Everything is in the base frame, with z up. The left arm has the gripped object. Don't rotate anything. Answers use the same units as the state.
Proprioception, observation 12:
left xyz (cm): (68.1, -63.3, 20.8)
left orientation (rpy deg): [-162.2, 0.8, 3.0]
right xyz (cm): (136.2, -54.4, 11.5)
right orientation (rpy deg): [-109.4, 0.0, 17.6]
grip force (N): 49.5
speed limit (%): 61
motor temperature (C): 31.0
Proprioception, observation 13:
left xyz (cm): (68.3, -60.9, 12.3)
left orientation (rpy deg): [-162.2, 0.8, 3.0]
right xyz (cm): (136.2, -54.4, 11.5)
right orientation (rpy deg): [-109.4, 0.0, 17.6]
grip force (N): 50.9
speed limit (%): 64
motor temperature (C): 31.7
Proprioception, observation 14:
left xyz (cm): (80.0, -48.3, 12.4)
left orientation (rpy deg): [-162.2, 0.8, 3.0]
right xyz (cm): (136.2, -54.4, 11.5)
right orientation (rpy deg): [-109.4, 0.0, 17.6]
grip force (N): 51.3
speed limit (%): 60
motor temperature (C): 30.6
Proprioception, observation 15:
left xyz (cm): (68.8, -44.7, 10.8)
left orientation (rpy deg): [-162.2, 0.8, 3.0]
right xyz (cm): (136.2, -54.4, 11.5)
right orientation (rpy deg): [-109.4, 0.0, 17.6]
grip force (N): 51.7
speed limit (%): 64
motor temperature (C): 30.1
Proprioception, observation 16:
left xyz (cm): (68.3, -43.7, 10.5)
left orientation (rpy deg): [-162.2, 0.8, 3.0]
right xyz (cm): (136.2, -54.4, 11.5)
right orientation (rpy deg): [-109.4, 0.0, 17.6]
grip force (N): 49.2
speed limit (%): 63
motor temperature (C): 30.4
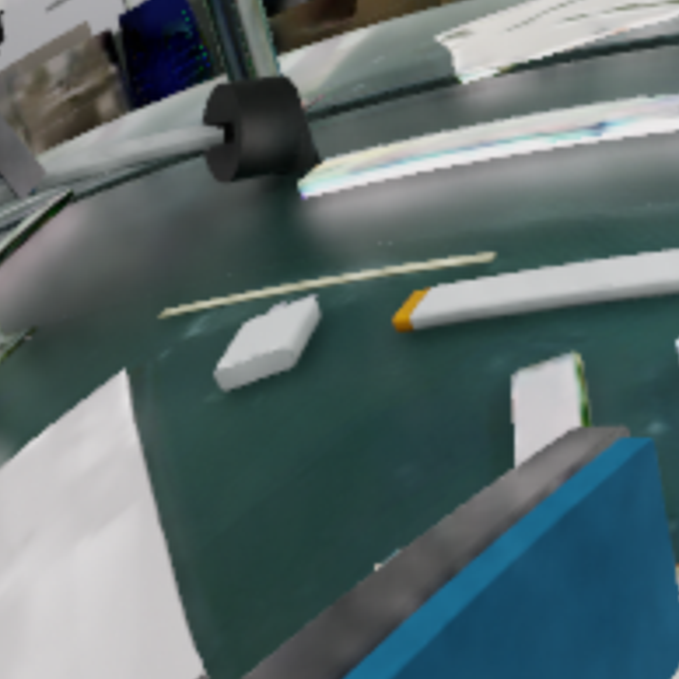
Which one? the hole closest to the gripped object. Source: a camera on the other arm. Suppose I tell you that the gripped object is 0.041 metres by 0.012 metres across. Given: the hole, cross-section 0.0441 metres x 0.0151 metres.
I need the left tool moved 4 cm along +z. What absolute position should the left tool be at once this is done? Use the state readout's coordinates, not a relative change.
(68.3, -43.7, 14.5)
